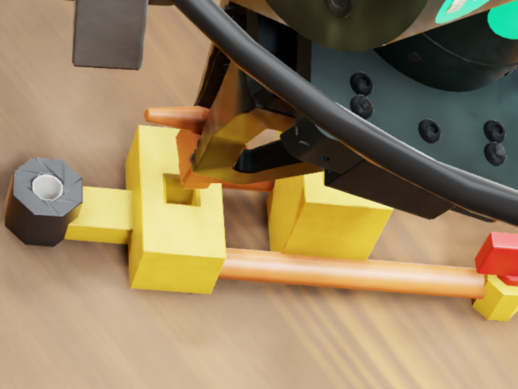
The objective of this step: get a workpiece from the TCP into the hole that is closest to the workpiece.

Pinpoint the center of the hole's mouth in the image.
[181, 190]

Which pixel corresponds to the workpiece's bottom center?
[190, 180]

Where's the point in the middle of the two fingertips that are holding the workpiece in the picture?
[214, 144]

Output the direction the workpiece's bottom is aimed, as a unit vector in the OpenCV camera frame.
[-0.31, 0.43, 0.85]

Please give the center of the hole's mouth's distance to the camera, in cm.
60.4 cm

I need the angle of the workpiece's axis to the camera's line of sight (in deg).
31 degrees

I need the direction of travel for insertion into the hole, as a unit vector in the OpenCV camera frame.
[-0.24, 0.56, 0.79]

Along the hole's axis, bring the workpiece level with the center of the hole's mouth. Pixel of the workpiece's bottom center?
[187, 188]

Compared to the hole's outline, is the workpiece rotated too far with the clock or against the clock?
against

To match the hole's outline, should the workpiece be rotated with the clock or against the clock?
with

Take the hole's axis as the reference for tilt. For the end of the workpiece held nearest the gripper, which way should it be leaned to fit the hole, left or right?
left

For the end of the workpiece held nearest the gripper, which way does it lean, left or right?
right

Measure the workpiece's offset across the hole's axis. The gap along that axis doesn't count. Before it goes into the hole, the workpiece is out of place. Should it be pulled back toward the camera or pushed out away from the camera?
Pulled back

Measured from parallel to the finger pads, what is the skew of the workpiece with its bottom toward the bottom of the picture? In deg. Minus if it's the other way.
0

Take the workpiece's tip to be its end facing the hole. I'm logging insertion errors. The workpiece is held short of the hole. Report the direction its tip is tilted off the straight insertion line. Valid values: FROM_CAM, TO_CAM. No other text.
FROM_CAM

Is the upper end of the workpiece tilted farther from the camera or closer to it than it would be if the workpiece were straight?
closer
